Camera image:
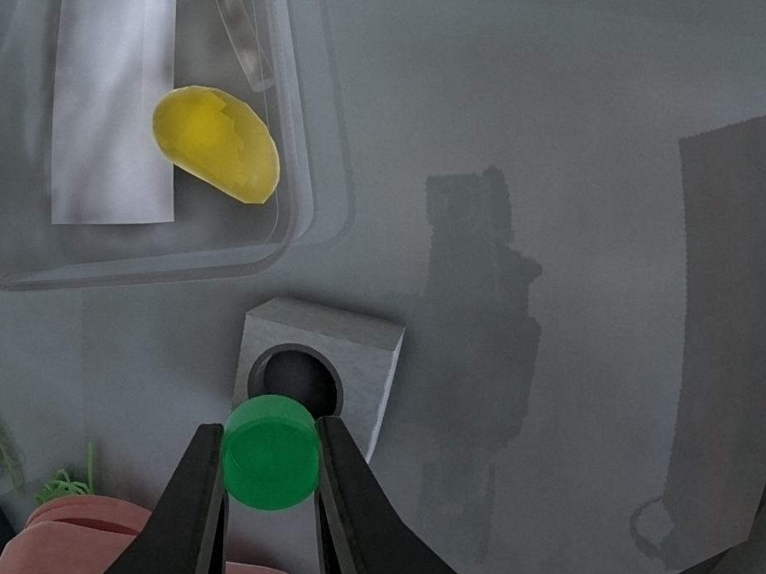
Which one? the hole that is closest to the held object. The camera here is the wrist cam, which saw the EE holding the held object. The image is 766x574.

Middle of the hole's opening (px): (294, 393)
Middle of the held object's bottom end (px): (270, 440)
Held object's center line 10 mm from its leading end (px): (271, 461)
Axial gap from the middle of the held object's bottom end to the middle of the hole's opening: 23.2 mm
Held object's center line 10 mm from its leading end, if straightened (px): (252, 460)
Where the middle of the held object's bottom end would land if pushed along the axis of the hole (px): (303, 401)

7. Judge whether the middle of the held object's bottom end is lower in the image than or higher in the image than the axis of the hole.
Lower

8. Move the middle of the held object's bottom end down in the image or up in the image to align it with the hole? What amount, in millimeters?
1.9 mm up

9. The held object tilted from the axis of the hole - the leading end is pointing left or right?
Left

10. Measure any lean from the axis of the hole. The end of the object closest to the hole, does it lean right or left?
It leans left.

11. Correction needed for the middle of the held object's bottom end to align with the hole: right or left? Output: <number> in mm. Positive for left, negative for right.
+2.5
